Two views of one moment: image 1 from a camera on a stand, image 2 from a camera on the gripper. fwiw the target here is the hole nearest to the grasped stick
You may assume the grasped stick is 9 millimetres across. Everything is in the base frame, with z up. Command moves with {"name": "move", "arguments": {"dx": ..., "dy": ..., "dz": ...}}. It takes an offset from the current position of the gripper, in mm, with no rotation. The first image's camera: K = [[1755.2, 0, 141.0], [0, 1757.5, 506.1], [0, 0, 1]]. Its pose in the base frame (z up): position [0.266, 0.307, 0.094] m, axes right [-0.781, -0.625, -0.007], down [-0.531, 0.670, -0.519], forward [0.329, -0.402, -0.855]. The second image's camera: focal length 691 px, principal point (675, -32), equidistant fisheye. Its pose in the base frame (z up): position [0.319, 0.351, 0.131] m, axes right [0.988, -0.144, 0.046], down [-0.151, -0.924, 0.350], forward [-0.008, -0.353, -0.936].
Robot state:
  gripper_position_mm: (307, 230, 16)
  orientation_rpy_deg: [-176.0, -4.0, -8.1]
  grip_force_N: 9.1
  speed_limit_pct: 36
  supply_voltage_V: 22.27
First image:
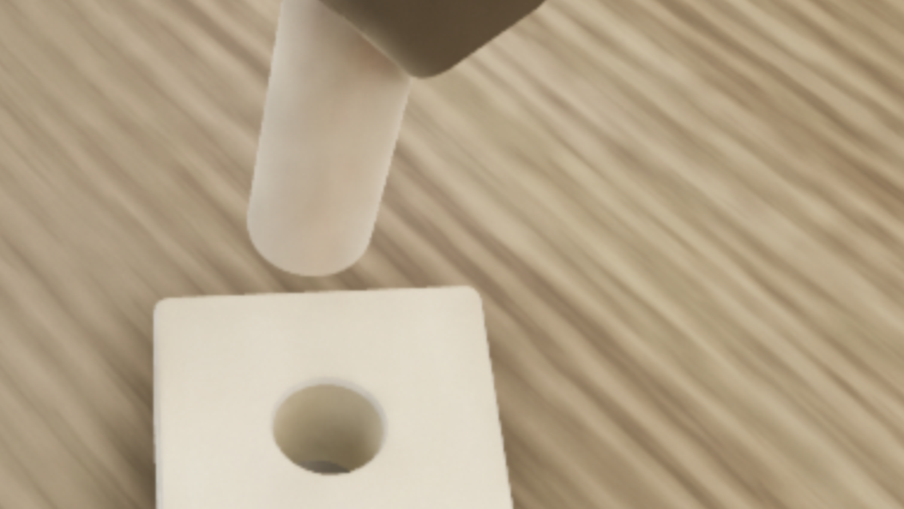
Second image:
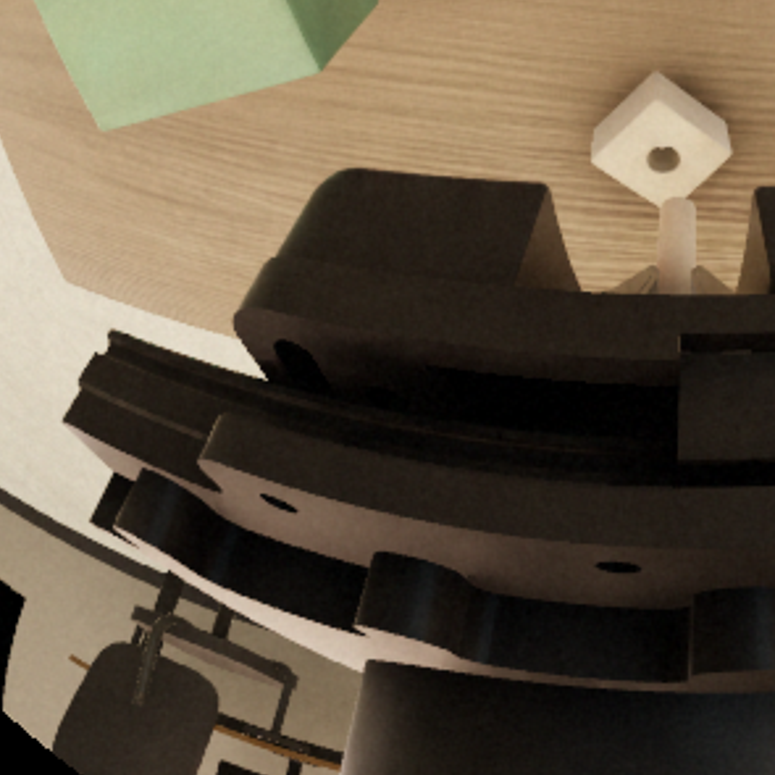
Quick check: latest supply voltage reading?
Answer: 22.27 V
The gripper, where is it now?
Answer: (307, 230, 16)
